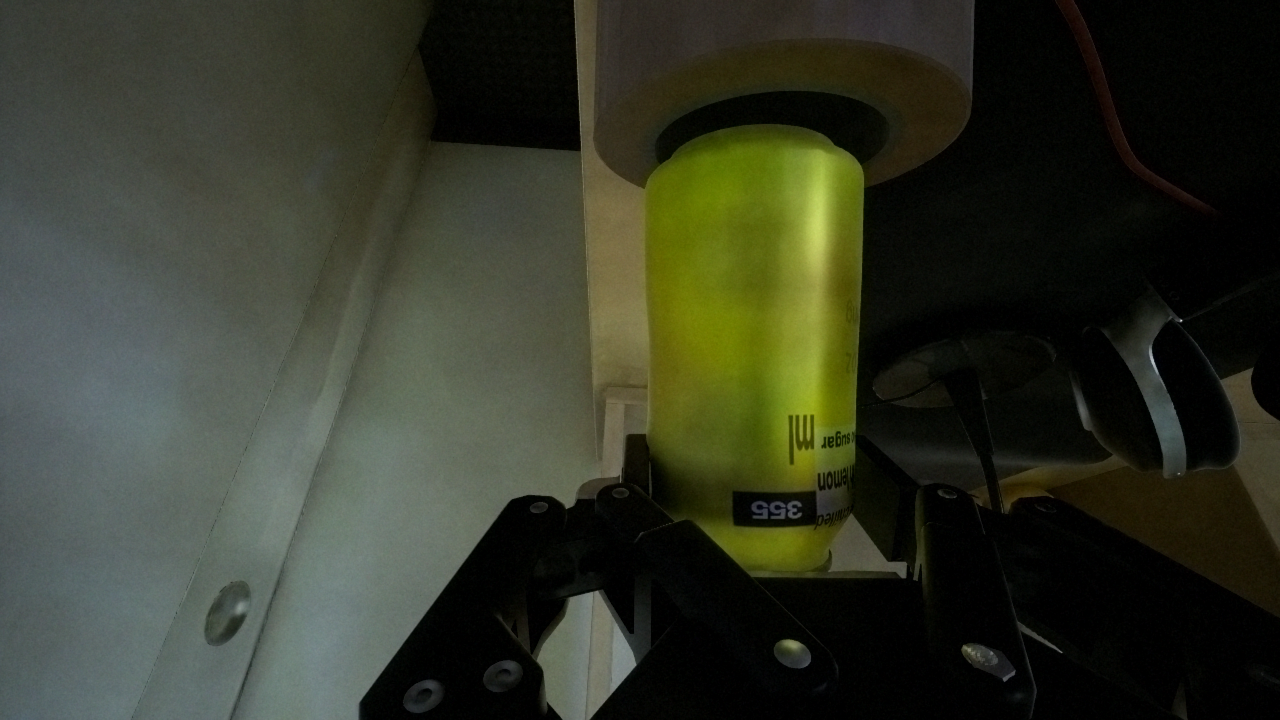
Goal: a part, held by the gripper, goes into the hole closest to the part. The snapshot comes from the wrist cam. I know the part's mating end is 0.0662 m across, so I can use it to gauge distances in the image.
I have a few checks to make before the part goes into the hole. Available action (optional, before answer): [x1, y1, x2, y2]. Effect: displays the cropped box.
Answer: [480, 30, 1160, 710]
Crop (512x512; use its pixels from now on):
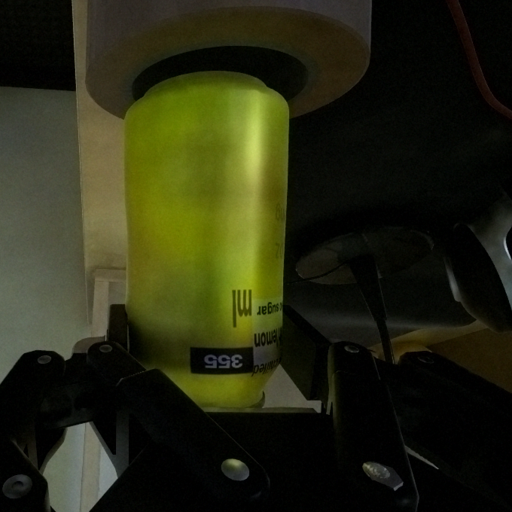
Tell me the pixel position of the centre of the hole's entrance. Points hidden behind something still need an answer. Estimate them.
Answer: [215, 91]
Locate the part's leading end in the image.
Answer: [203, 97]
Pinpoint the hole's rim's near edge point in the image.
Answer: [217, 46]
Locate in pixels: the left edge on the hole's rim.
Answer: [132, 96]
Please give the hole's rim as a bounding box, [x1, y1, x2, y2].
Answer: [131, 45, 308, 120]
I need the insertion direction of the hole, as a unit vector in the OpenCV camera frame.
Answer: [0.03, -1.00, 0.01]
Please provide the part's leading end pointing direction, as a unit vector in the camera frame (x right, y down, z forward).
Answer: [0.02, -1.00, -0.01]
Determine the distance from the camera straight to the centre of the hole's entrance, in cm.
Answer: 16.9 cm
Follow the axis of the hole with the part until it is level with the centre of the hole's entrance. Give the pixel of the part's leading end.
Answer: [203, 97]
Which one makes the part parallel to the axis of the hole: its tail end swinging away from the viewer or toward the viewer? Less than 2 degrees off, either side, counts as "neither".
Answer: neither
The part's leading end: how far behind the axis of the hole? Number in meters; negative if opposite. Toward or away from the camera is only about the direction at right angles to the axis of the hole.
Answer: 0.005
